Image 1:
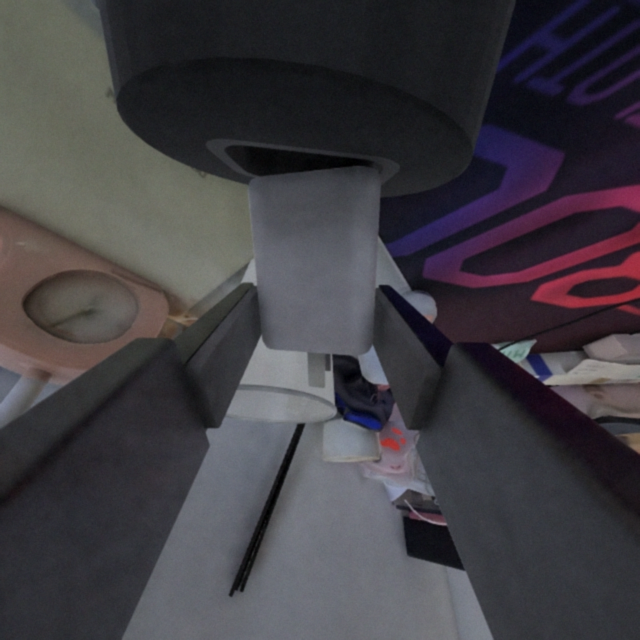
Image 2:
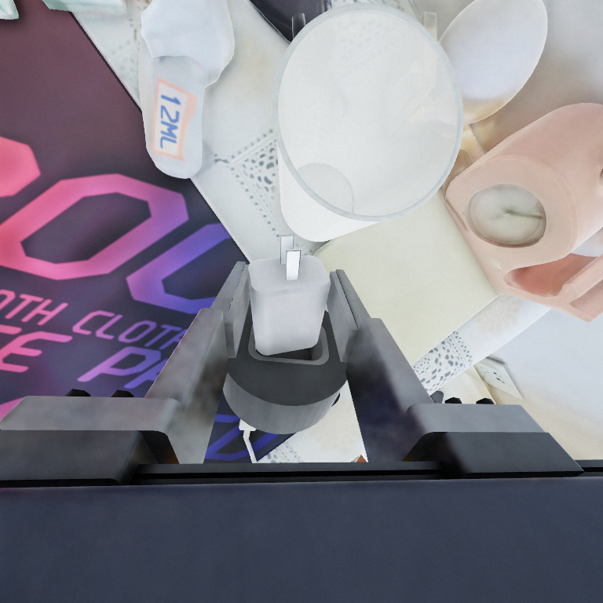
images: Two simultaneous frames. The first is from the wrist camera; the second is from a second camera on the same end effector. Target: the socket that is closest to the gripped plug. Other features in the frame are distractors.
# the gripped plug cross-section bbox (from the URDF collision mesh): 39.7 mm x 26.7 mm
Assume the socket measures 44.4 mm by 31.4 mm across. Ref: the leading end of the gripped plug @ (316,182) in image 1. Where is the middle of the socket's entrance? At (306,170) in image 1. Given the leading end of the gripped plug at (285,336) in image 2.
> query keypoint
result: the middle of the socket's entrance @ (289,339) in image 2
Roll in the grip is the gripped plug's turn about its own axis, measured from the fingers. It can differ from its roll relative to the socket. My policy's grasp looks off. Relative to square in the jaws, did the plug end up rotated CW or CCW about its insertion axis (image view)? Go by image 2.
CCW
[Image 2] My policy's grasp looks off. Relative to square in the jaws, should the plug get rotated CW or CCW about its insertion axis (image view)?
CW
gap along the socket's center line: 3 mm
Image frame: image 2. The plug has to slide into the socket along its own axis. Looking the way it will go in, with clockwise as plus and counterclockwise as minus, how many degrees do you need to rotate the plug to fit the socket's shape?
+13.5°
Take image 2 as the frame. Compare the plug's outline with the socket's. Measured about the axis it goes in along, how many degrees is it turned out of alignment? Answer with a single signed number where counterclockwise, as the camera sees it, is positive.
+13.5 degrees
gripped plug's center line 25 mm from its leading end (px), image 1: (318,263)
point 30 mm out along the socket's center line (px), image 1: (300,267)
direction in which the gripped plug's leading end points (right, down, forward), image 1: [-0.02, -0.96, -0.28]
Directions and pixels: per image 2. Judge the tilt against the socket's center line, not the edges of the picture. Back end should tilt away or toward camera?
away
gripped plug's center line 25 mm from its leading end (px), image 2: (286,310)
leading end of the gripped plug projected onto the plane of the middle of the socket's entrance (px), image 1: (317,171)
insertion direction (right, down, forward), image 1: [0.09, -0.93, -0.35]
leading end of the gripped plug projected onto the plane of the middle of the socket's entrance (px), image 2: (284,339)
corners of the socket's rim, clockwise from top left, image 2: (259,318), (319,325), (324,361), (253,355)
